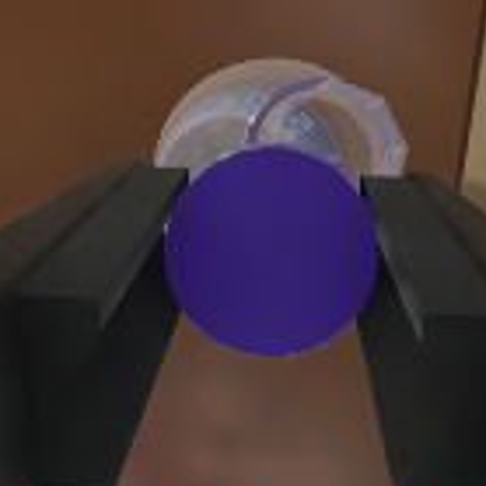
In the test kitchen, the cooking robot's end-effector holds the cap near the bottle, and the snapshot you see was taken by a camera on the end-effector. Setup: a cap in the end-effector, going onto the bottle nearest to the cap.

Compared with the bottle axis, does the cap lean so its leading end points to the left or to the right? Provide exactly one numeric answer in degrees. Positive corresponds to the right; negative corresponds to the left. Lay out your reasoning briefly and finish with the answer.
Leading end at [272, 243]
10 mm back along its center line: [270, 254]
If it were straight, that would be at [284, 245]
The difference has a component of 13.4 px to the left
At about 6.56 px/mm, that's 13.4 / 6.56 = 2.0 mm
Its back end leans asin(2.0 / 10) = 12° that way, so its leading end points to the right
So: 12
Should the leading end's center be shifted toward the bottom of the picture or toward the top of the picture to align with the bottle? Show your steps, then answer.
Leading end at [272, 243], bottle at [337, 154]
Gap along the axis ≈ 10.3 mm
Pushed straight on, it lands at [261, 241]
Its miss has a component of 87.4 px toward the bottom of the picture
Scale that way ≈ 5.53 px/mm
Offset = 87.4 / 5.53 = 15.8 mm
So: up
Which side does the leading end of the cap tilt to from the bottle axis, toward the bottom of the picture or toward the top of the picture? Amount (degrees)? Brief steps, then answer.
Leading end at [272, 243]
10 mm back along its center line: [270, 254]
If it were straight, that would be at [284, 245]
The difference has a component of 8.9 px toward the bottom of the picture
At about 6.68 px/mm, that's 8.9 / 6.68 = 1.3 mm
Its back end leans asin(1.3 / 10) = 7° that way, so its leading end points toward the top of the picture
So: up, 7°
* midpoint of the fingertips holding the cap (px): [272, 235]
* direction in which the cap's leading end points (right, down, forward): [0.02, -0.18, 0.98]
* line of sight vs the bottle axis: 17°
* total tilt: 14°
